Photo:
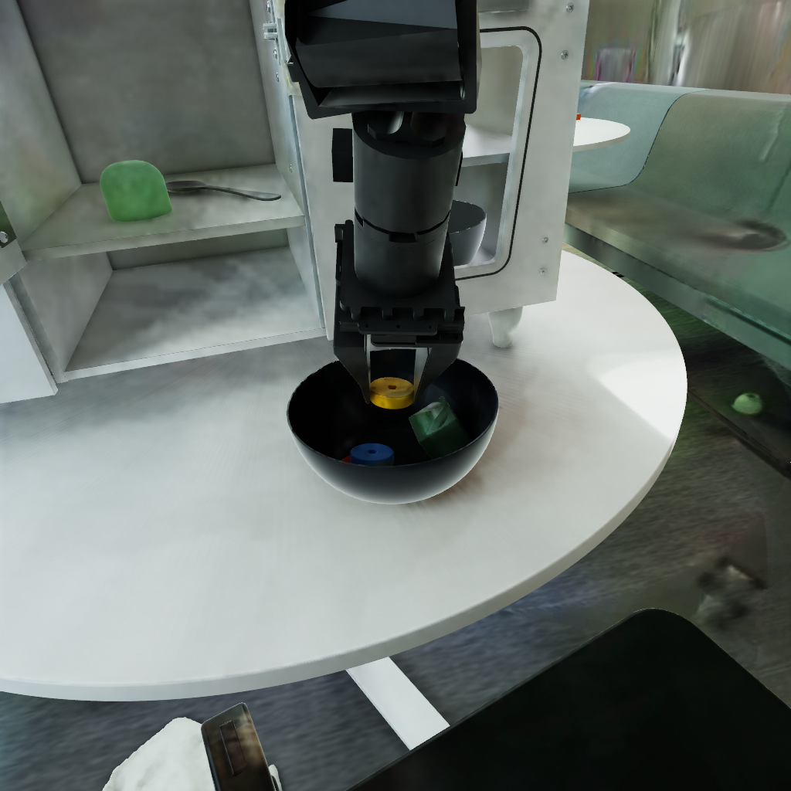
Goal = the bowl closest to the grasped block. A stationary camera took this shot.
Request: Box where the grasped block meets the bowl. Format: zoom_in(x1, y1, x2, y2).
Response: zoom_in(200, 230, 630, 660)
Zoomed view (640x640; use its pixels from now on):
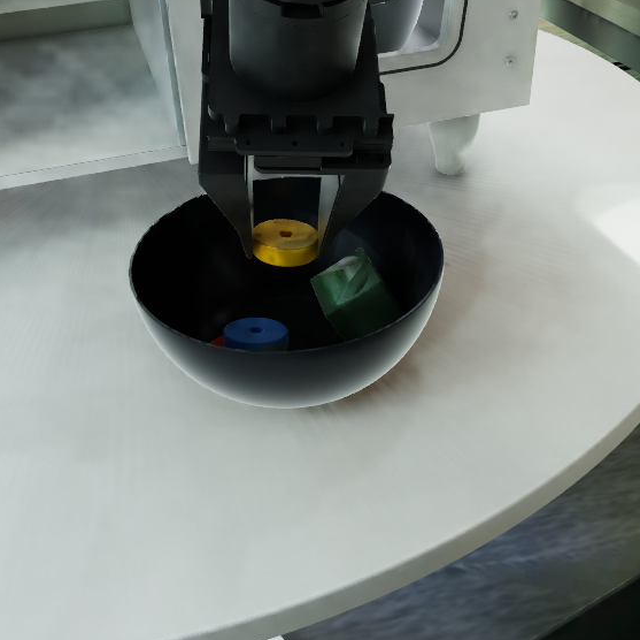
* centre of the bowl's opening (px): (285, 250)
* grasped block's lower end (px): (284, 250)
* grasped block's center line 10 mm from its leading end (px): (285, 234)
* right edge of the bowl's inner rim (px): (437, 240)
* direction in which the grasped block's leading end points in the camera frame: [-0.07, 0.88, 0.48]
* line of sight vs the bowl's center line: 57°
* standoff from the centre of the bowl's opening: 5.3 mm
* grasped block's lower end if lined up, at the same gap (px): (285, 242)
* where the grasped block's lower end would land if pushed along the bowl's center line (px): (285, 258)
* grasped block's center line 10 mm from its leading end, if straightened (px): (283, 235)

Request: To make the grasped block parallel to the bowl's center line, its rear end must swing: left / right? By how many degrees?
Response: left, 7°

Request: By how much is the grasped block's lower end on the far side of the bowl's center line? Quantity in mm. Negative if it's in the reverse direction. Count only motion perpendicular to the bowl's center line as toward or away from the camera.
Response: -8.3

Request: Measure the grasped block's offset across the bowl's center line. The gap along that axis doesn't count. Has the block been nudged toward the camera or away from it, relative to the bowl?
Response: Toward it

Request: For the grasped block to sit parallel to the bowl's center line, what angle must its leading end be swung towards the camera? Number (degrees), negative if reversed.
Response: -4
